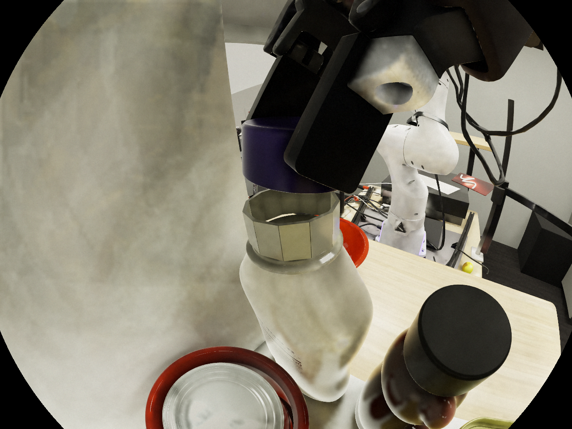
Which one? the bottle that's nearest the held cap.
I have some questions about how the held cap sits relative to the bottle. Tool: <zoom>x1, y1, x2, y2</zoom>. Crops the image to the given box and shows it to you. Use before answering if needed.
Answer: <zoom>220, 110, 440, 330</zoom>
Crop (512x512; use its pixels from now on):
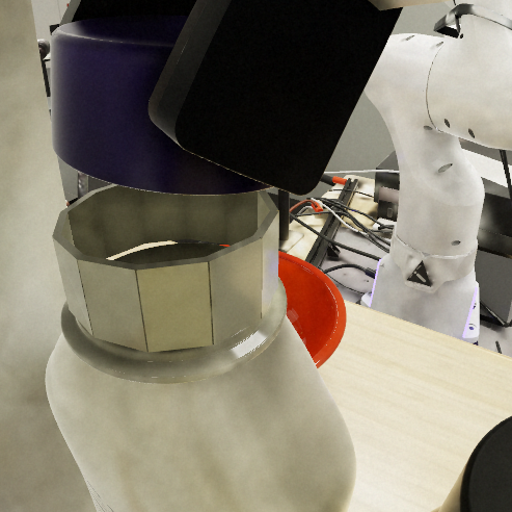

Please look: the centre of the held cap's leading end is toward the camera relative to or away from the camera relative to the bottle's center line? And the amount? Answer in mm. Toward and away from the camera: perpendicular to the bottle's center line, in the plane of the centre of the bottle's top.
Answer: 3.0 mm away

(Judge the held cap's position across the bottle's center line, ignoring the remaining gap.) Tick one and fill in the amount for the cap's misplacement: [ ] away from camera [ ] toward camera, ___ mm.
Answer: Away from camera, 3.0 mm

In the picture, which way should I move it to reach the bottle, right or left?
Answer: left

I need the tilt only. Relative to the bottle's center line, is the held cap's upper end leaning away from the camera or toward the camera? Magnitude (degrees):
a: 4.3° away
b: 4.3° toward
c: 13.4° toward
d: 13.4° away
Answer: b

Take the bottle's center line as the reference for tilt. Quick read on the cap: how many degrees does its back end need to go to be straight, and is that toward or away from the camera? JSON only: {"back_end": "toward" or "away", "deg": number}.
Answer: {"back_end": "away", "deg": 4.3}

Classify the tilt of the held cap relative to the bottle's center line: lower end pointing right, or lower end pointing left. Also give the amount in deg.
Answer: 7.7° left

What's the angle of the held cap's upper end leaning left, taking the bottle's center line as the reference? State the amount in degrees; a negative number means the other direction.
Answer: -7.7

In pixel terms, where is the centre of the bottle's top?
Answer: (164, 210)

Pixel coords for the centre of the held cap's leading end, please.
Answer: (185, 138)

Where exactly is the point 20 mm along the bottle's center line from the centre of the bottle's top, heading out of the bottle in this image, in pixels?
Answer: (149, 87)

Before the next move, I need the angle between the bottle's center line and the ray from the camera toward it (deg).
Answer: 66.1

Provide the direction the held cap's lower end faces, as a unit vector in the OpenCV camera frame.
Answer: [-0.02, 0.85, 0.53]

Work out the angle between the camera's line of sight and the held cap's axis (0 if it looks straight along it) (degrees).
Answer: 70.2

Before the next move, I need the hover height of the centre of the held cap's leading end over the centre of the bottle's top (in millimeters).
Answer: 10.6

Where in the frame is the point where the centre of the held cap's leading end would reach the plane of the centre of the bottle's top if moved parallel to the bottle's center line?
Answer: (190, 200)

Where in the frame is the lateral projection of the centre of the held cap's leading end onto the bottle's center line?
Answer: (156, 147)
